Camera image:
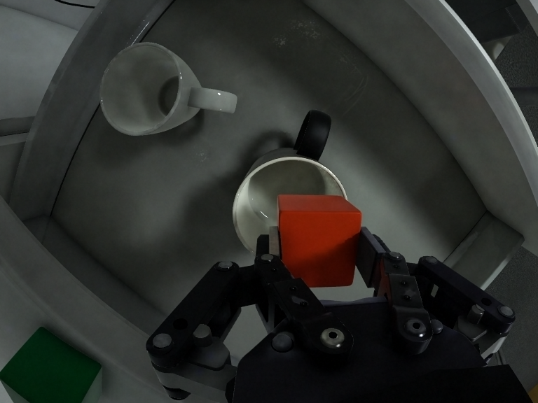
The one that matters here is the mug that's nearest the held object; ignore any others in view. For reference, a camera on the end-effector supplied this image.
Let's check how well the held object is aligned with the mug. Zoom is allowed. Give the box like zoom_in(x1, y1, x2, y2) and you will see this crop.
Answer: zoom_in(140, 120, 420, 400)
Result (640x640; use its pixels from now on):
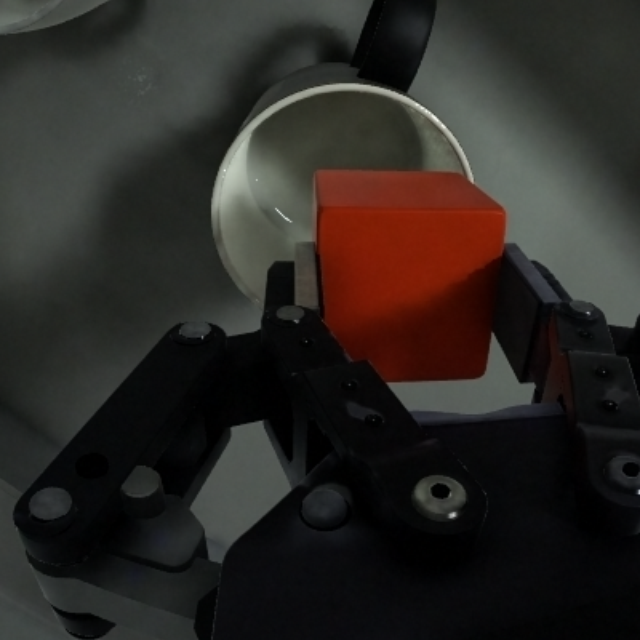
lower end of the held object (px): (384, 243)
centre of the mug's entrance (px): (345, 218)
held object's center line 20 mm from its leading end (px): (393, 263)
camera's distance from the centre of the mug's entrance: 20.3 cm
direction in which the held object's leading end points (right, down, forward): [0.00, -0.22, 0.98]
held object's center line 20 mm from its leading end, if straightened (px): (392, 267)
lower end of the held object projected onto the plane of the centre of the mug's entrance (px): (383, 239)

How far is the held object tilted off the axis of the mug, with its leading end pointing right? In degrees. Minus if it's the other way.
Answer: -2

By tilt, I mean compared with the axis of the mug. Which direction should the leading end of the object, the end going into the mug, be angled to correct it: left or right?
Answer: right

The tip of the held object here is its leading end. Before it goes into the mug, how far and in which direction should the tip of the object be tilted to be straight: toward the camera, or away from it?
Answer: 4° toward the camera

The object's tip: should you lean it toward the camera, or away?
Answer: toward

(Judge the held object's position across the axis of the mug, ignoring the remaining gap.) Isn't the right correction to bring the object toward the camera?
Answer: Yes

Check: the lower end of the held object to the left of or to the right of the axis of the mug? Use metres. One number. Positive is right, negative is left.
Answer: 0.010
